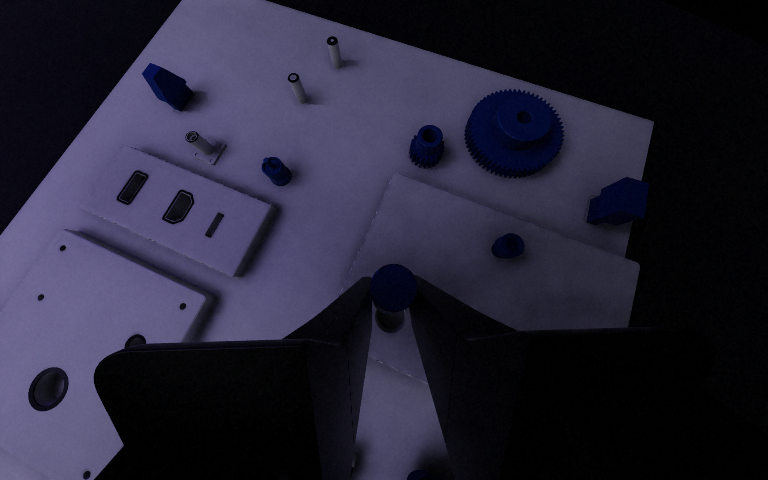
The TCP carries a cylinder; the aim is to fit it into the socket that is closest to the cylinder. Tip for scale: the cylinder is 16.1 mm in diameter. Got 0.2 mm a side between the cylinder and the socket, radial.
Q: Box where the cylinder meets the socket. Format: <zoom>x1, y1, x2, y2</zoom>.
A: <zoom>330, 230, 460, 360</zoom>
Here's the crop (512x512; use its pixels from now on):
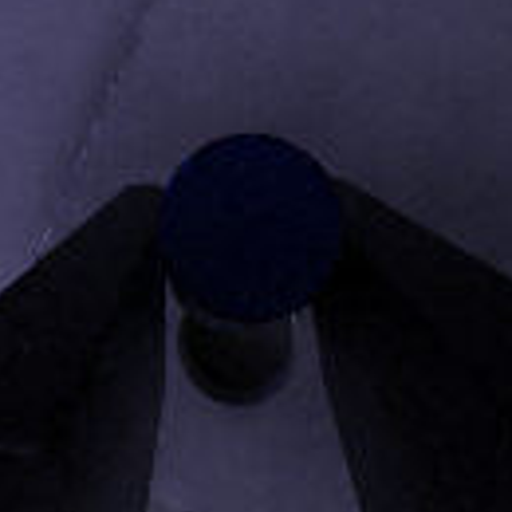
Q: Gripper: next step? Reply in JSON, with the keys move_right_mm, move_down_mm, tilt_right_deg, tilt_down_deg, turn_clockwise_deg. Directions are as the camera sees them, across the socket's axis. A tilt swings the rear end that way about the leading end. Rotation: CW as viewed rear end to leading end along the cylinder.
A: {"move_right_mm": 1.3, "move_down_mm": 9.9, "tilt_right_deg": -3, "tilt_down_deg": 6, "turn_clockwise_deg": 0}
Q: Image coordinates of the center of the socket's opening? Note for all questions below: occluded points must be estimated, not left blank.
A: [239, 341]
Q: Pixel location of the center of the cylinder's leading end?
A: [228, 268]
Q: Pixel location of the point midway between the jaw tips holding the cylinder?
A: [221, 226]
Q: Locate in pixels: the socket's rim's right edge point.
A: [299, 341]
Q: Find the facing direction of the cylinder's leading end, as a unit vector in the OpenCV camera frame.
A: [-0.02, 0.31, 0.95]
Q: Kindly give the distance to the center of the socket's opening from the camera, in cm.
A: 13.8 cm
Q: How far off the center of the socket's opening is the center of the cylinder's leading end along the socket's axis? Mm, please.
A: Hard to tell when looking along the axis: about 0 to 15 mm. A look from the side would help.
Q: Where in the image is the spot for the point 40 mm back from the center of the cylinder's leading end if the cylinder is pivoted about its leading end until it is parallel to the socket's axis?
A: [226, 279]
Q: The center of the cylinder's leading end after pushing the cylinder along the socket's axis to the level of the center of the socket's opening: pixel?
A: [229, 267]
